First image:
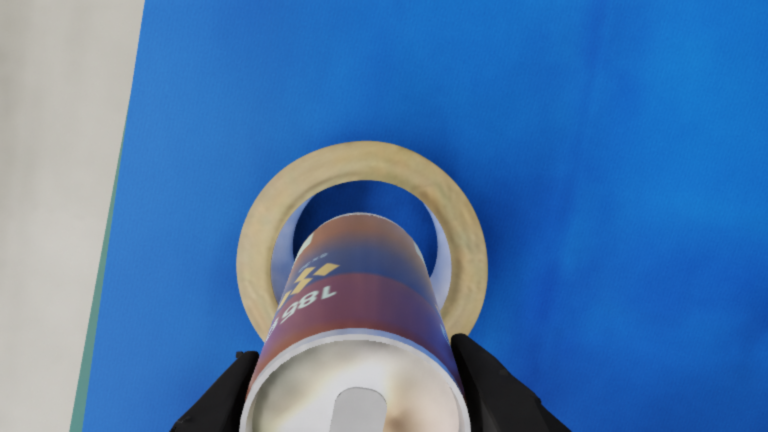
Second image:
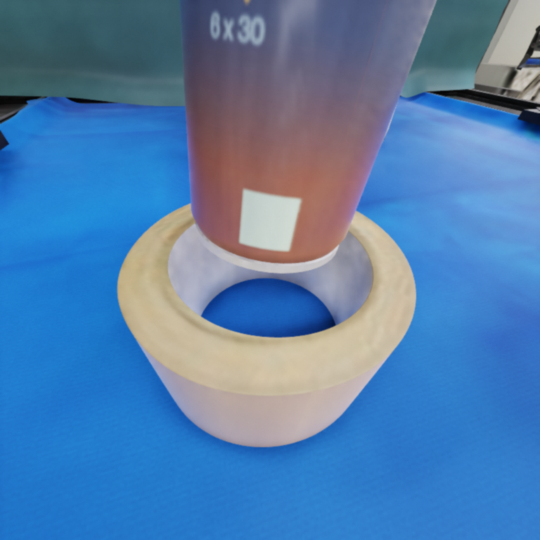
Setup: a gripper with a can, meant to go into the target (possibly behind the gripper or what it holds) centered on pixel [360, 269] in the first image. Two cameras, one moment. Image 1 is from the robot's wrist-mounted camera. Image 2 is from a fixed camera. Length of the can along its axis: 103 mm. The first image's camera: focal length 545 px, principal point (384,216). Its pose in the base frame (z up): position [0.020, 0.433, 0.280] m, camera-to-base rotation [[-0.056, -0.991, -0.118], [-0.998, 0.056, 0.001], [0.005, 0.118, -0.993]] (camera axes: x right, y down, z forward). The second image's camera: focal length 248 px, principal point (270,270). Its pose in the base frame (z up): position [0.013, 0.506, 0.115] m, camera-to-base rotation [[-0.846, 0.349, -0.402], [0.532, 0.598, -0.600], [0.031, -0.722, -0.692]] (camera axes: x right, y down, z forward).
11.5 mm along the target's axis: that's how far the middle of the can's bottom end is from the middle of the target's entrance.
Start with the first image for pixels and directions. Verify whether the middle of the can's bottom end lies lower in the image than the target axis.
No
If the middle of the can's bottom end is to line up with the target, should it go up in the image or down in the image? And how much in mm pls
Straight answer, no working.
Down, 1.0 mm
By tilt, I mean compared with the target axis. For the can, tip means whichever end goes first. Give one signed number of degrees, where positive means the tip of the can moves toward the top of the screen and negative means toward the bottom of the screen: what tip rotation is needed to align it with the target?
-8.2
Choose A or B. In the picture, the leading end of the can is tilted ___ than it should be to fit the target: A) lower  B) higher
B
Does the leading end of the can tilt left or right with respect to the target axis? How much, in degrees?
Left, 1.6 deg
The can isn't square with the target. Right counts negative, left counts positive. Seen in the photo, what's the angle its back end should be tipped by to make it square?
1.6°
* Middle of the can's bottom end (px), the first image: (360,272)
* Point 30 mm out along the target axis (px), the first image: (357,286)
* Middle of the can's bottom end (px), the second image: (268,228)
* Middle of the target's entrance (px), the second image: (270,252)
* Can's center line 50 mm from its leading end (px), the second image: (298,39)
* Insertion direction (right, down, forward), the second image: [-0.03, 0.72, 0.69]
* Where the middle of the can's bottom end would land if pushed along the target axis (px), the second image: (267,253)
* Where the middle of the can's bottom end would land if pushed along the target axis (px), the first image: (361,266)
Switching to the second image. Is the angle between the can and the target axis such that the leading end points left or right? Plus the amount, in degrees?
Left, 6.3 deg
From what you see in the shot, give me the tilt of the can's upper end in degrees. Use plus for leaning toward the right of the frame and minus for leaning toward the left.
6.3°
